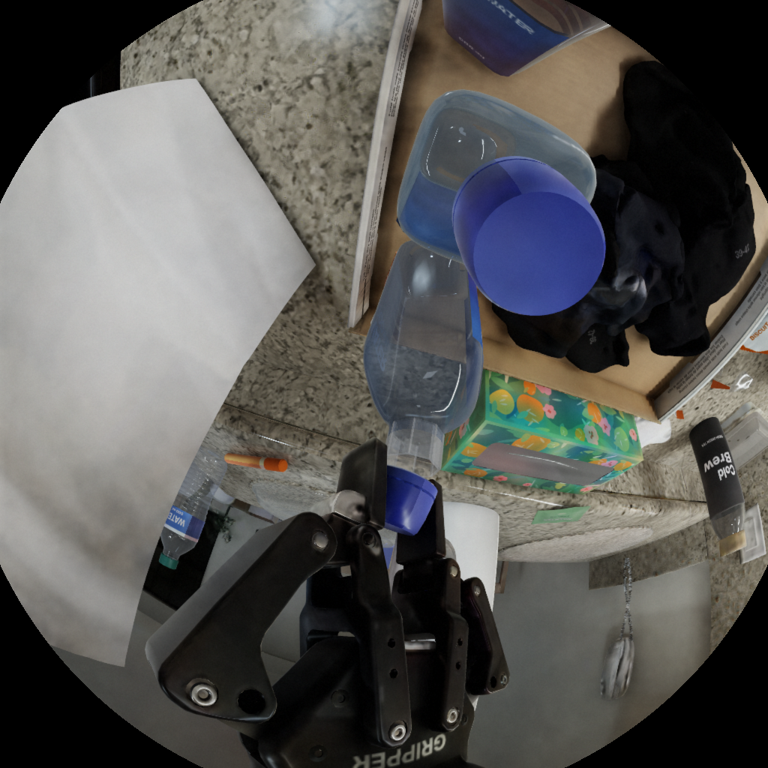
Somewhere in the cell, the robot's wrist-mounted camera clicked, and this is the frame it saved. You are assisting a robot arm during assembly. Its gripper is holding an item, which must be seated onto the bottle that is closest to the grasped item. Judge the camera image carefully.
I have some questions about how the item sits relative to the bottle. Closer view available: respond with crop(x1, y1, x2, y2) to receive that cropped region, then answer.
crop(340, 440, 460, 560)
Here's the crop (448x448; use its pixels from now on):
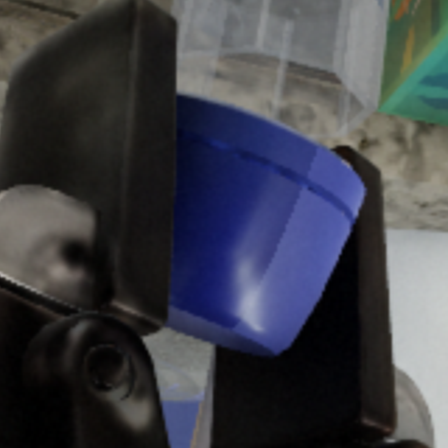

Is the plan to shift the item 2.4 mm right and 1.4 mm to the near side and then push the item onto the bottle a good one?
No. Swing the item's tail end 10.0° right and 6.1° to the near side, pivoting on its leading end. Then make that move, and guide it straight on.

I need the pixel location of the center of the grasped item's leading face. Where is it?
[235, 144]

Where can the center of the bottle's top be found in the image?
[265, 97]

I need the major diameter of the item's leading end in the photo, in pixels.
276 px

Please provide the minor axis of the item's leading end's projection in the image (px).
73 px

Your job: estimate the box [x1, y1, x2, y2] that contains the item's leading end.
[108, 80, 367, 197]

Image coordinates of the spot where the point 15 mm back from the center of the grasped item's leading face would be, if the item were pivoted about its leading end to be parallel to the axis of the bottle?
[211, 267]

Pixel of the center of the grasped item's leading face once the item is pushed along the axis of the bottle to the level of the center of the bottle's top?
[244, 99]

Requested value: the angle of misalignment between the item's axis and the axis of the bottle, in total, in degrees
11.7°
